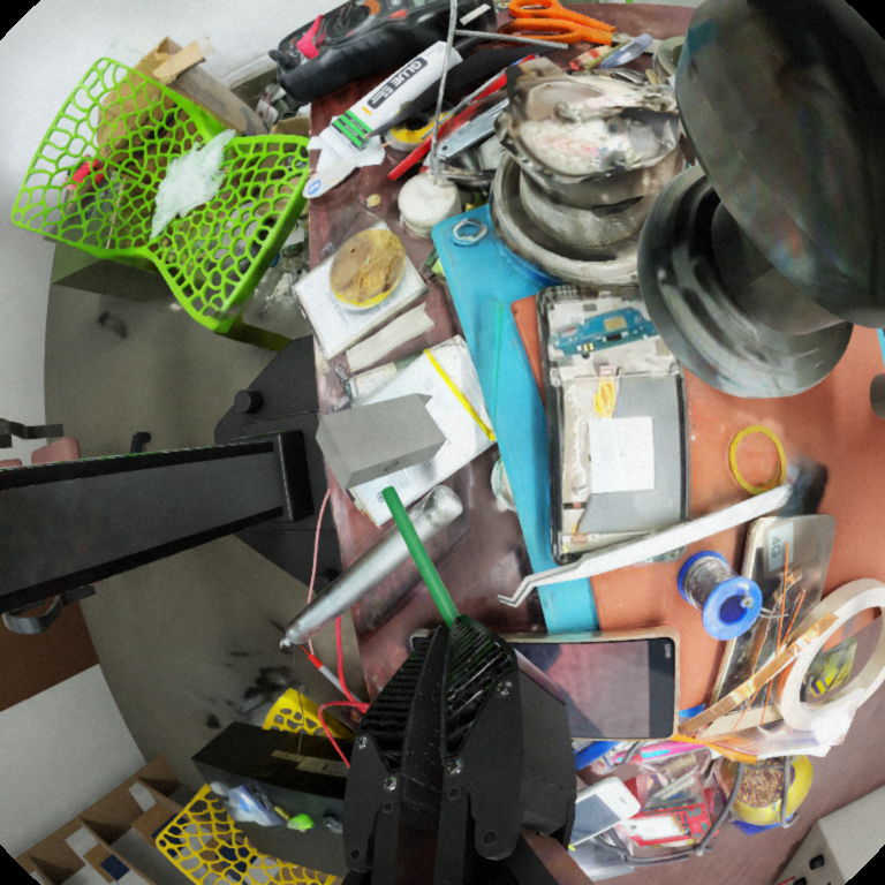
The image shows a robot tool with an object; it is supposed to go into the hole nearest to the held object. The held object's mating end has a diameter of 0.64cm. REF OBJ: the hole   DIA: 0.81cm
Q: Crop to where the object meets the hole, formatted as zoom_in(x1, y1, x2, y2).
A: zoom_in(320, 420, 440, 540)
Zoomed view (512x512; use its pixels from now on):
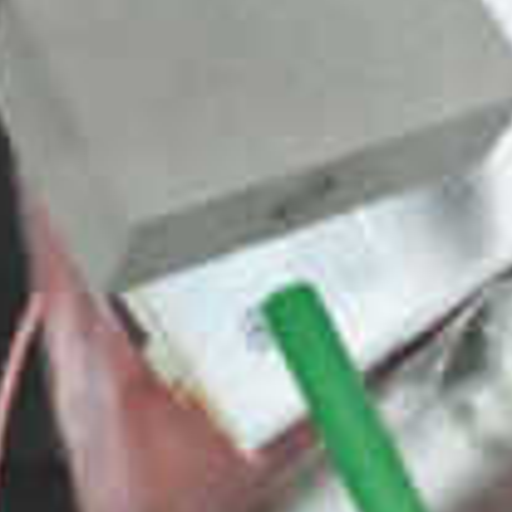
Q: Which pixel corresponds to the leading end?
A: (287, 296)
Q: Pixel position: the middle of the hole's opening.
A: (304, 198)
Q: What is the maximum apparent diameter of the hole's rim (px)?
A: 76
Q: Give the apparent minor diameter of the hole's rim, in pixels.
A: 25
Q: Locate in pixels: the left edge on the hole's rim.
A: (271, 217)
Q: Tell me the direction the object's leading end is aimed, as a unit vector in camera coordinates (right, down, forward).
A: [-0.45, -0.76, 0.47]
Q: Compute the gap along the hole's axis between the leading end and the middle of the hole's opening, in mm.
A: 7.9
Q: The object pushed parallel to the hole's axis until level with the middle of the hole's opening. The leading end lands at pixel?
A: (251, 235)
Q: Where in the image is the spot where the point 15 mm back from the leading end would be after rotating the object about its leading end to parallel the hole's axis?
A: (357, 415)
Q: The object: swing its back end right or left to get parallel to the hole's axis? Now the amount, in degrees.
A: 4° right
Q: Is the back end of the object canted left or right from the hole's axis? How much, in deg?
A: 4° left
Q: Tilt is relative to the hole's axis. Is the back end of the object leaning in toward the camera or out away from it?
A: toward
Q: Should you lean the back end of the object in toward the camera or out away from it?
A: away
